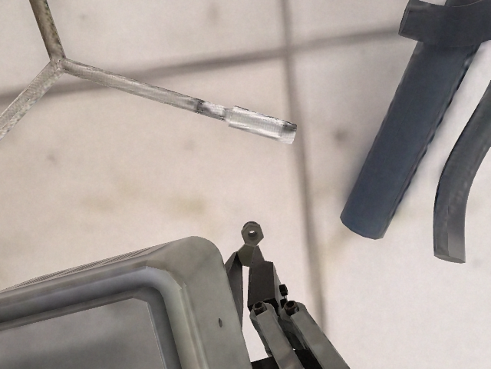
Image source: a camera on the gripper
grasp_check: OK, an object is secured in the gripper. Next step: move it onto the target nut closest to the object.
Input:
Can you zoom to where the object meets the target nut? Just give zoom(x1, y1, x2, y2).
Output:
zoom(180, 210, 280, 310)
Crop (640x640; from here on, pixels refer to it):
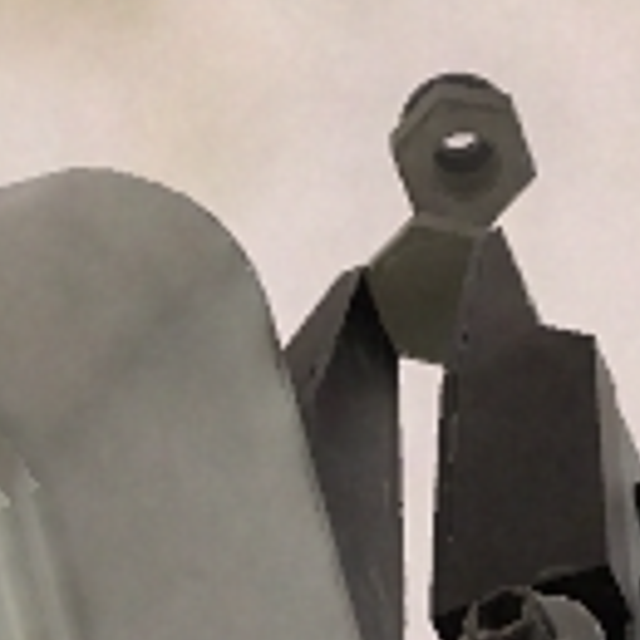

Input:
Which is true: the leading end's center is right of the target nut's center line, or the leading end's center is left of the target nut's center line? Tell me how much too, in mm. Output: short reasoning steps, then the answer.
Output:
Leading end at (443, 281), target nut at (464, 165)
Gap along the axis ≈ 29.9 mm
Pushed straight on, it lands at (431, 163)
Its miss has a component of 32.7 px left
Scale that way ≈ 9.31 px/mm
Offset = 32.7 / 9.31 = 3.5 mm
So: Left, 3.5 mm

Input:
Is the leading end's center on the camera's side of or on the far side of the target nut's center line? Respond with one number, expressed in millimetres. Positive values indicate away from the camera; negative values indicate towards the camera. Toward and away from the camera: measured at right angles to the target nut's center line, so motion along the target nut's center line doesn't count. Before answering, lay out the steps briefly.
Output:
Leading end at (443, 281), target nut at (464, 165)
Gap along the axis ≈ 29.9 mm
Pushed straight on, it lands at (431, 163)
Its miss has a component of 6.1 px towards the camera
Scale that way ≈ 8.76 px/mm
Offset = 6.1 / 8.76 = 0.7 mm
So: -0.7

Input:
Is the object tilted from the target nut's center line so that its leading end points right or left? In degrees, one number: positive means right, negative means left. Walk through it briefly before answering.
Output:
Leading end at (443, 281)
10 mm back along its center line: (433, 325)
If it were straight, that would be at (447, 329)
The difference has a component of 14.1 px left
At about 11.25 px/mm, that's 14.1 / 11.25 = 1.3 mm
Its rear end leans asin(1.3 / 10) = 7° that way, so its leading end points right
So: +7

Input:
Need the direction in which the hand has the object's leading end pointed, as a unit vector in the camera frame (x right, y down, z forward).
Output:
[0.10, -0.18, 0.98]
